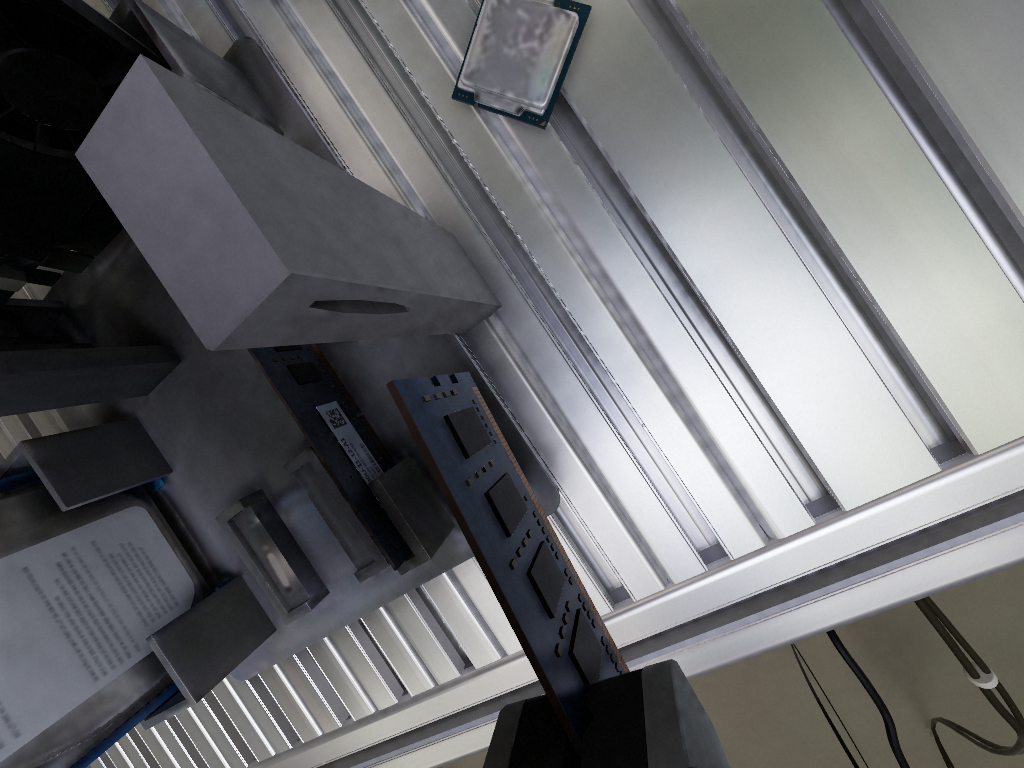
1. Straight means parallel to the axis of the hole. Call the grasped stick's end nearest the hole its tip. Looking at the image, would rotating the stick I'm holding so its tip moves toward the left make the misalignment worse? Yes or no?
No

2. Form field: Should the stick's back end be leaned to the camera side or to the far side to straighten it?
The back end should be leaned 3° to the far side.

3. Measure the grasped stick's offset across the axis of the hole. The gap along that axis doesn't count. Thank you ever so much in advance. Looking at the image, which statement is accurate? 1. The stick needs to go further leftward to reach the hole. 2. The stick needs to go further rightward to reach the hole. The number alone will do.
1

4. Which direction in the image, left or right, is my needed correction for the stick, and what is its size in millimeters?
Left, 2.6 mm

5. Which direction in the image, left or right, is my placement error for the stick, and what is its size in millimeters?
Right, 2.6 mm
